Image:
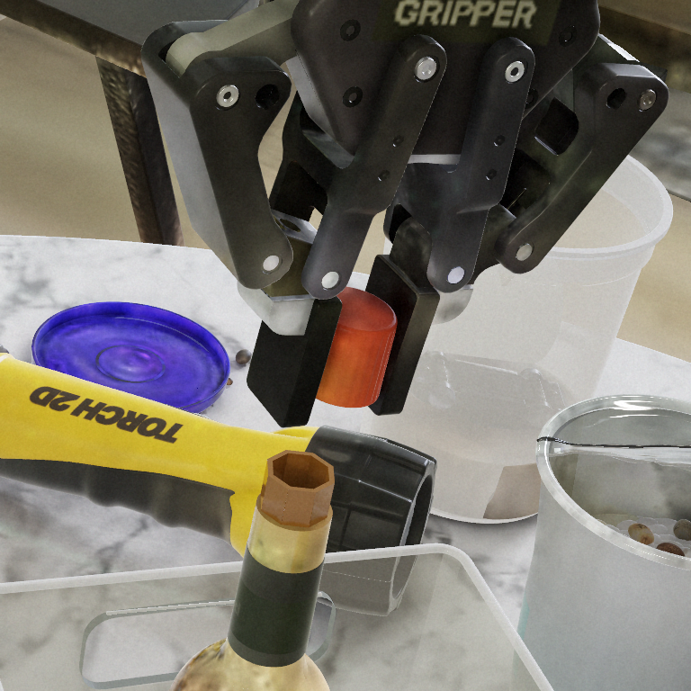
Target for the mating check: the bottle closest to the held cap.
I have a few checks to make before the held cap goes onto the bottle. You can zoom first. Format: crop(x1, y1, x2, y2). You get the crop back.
crop(190, 250, 480, 540)
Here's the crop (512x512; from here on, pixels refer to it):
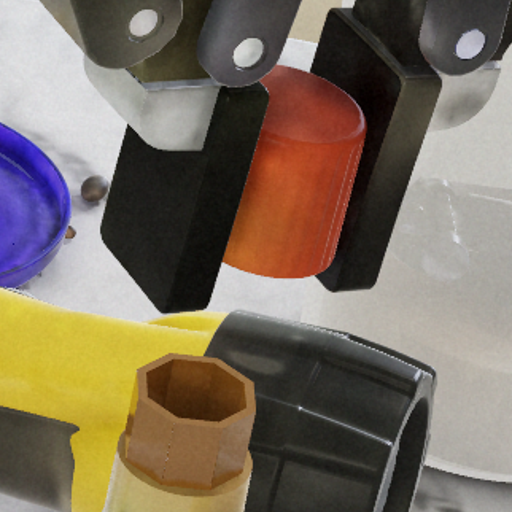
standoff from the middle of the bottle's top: 32 mm
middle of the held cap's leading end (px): [255, 233]
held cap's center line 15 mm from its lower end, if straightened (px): [273, 144]
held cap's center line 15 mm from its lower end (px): [284, 145]
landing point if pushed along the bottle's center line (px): [216, 414]
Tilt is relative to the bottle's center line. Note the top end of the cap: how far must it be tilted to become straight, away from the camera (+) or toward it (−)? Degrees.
-2°
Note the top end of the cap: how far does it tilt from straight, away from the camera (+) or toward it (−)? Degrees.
2°
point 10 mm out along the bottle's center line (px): [207, 335]
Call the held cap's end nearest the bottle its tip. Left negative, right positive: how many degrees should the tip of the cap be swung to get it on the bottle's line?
6°
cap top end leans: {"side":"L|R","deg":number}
{"side":"R","deg":6}
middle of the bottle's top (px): [196, 390]
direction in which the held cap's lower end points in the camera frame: [-0.28, 0.83, 0.49]
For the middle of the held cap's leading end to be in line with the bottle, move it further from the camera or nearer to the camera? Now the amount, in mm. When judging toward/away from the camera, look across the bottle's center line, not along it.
further, 5 mm
